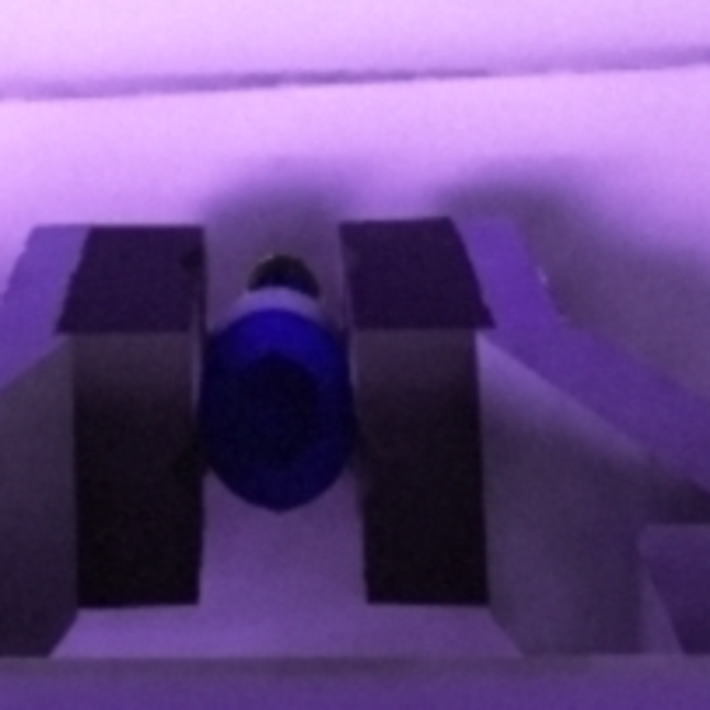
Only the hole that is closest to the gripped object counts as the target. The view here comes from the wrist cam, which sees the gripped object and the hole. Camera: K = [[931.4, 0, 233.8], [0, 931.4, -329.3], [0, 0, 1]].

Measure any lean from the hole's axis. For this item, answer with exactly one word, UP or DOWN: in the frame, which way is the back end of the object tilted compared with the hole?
DOWN
